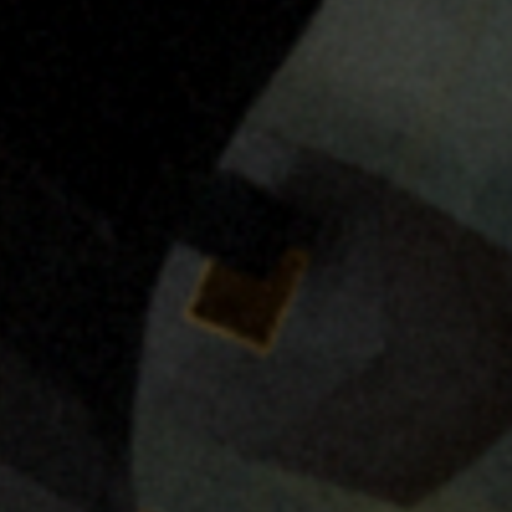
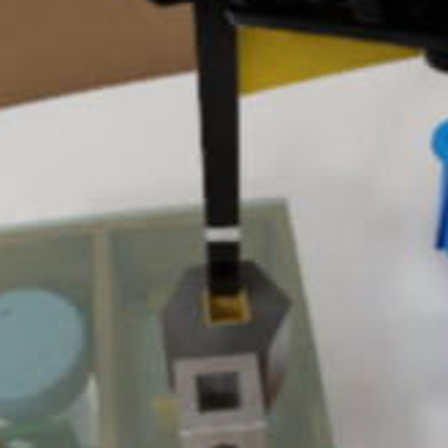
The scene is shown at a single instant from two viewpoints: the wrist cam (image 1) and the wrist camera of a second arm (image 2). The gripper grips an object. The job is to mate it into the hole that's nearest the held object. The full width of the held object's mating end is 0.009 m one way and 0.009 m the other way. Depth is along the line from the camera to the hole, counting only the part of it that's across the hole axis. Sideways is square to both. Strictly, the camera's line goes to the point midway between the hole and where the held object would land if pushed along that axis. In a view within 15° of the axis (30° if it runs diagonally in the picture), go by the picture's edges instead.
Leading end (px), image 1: [266, 235]
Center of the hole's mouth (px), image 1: [246, 286]
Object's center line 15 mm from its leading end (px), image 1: [199, 201]
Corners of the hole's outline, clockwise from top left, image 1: [228, 224], [306, 257], [265, 349], [188, 314]
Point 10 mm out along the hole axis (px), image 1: [202, 266]
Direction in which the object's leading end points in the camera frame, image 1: [0.55, 0.26, 0.79]
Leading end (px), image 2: [224, 288]
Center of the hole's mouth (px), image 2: [226, 306]
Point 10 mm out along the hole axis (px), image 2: [226, 284]
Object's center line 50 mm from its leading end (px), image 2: [221, 162]
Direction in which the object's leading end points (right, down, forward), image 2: [0.05, 0.50, 0.86]
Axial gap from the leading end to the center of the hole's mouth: 0.8 mm
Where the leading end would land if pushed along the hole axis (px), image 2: [224, 290]
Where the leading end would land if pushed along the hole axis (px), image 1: [269, 237]

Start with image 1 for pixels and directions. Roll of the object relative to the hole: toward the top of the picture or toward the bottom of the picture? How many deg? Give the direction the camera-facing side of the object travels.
Down, 6°

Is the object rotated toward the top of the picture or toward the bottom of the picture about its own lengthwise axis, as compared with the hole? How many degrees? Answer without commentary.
Down, 6°

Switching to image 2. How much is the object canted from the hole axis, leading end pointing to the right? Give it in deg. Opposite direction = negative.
0

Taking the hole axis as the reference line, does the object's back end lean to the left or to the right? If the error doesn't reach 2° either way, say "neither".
neither
